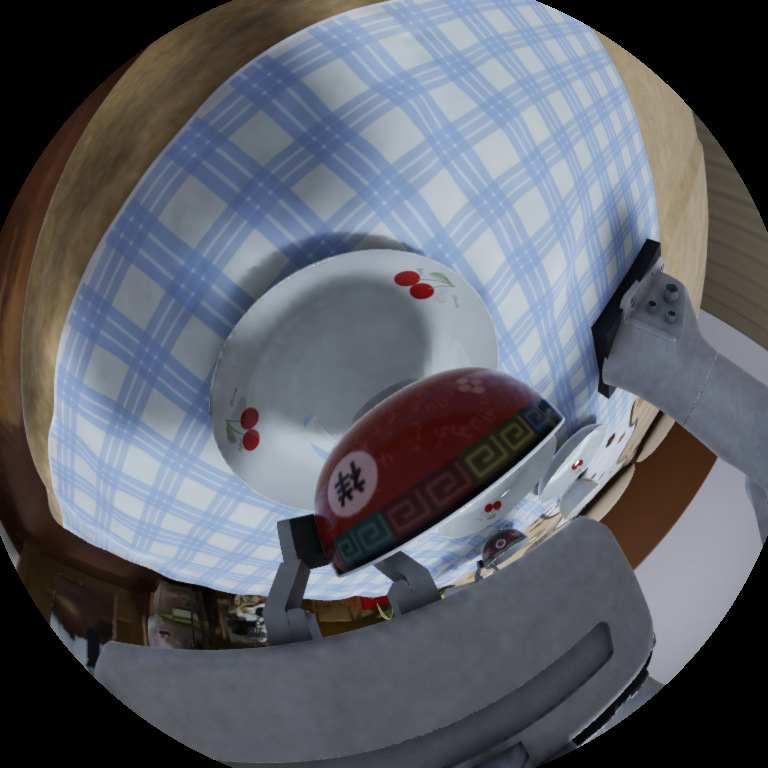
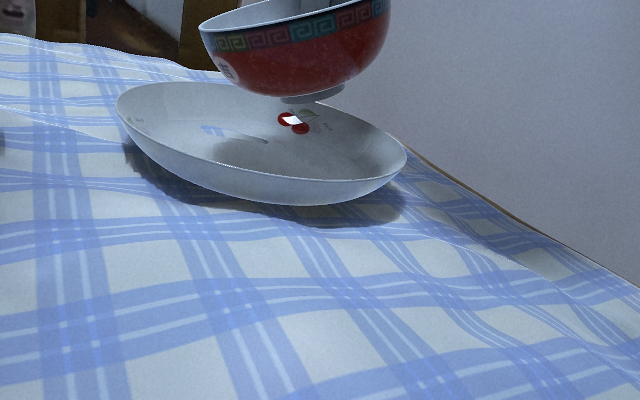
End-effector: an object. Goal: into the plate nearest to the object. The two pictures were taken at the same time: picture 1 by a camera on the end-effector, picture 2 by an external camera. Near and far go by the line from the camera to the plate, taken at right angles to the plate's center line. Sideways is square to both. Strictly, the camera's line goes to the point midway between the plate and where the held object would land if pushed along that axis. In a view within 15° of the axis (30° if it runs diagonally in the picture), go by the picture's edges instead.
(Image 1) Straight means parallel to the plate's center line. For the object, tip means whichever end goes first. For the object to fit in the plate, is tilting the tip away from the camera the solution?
Yes
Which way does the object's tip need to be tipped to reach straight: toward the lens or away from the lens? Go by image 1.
Away from the lens, by 25°.
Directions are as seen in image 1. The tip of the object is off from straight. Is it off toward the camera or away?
toward
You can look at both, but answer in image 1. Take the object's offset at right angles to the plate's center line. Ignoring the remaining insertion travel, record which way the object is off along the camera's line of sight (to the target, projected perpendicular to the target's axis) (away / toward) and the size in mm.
Toward, 23.2 mm
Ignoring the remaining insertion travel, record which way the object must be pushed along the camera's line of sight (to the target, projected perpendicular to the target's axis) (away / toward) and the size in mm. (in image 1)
Away, 23.2 mm
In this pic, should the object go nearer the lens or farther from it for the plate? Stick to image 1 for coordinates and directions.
Farther
